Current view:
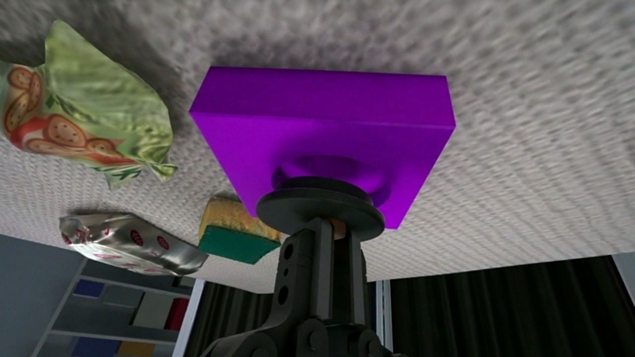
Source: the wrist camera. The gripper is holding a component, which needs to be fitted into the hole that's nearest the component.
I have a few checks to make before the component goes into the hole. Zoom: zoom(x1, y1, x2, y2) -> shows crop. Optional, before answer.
zoom(220, 110, 450, 340)
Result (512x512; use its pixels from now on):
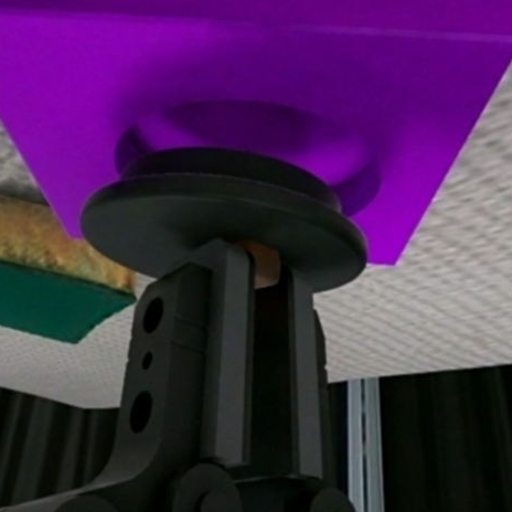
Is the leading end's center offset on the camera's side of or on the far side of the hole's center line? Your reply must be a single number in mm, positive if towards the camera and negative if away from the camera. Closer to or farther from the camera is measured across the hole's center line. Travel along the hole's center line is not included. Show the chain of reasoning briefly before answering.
Leading end at (227, 200), hole at (245, 178)
Gap along the axis ≈ 10.3 mm
Pushed straight in, it lands at (232, 159)
Its miss has a component of 17.6 px towards the camera
Scale that way ≈ 2.15 px/mm
Offset = 17.6 / 2.15 = 8.2 mm
So: 8.2
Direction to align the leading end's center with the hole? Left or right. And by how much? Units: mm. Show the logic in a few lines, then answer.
Leading end at (227, 200), hole at (245, 178)
Gap along the axis ≈ 10.3 mm
Pushed straight in, it lands at (232, 159)
Its miss has a component of 15.0 px left
Scale that way ≈ 4.34 px/mm
Offset = 15.0 / 4.34 = 3.5 mm
So: 3.5 mm right
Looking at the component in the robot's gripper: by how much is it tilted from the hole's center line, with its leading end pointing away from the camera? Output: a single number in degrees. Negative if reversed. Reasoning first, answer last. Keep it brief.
Leading end at (227, 200)
10 mm back along its center line: (221, 243)
If it were straight, that would be at (223, 242)
The difference has a component of 1.1 px away from the camera
At about 1.88 px/mm, that's 1.1 / 1.88 = 0.6 mm
Its rear end leans asin(0.6 / 10) = 3° that way, so its leading end points towards the camera
So: -3
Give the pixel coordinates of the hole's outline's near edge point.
(255, 101)
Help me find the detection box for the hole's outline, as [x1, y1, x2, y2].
[114, 99, 380, 233]
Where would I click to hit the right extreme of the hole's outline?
(378, 192)
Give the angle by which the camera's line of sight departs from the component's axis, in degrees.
67
